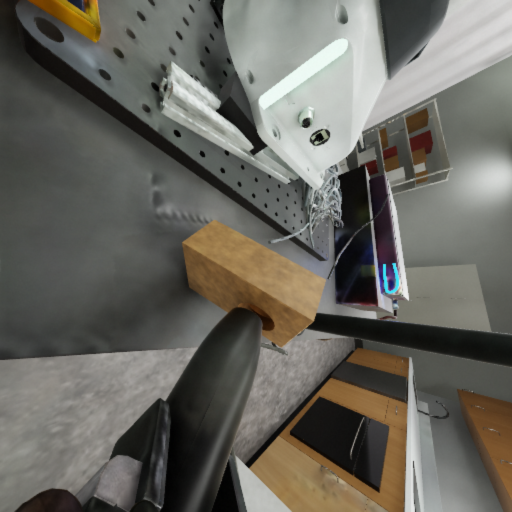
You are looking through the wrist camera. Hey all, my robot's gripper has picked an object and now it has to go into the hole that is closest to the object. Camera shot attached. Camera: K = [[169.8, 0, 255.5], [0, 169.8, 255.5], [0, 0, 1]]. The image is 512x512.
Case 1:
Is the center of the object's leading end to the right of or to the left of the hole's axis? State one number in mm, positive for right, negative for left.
-5.6

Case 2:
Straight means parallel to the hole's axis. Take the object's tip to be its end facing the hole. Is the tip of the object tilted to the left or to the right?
The tip is tilted to the left.

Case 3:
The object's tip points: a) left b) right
a

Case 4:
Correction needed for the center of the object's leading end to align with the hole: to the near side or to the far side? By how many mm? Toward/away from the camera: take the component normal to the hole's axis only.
Far side, 2.7 mm
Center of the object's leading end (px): (247, 316)
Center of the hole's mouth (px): (255, 317)
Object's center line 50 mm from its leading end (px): (209, 397)
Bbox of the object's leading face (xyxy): [232, 305, 263, 326]
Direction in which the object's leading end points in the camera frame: [0.36, -0.62, 0.69]
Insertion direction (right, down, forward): [0.47, -0.59, 0.66]
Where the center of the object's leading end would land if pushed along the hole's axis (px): (250, 311)
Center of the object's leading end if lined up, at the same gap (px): (252, 322)
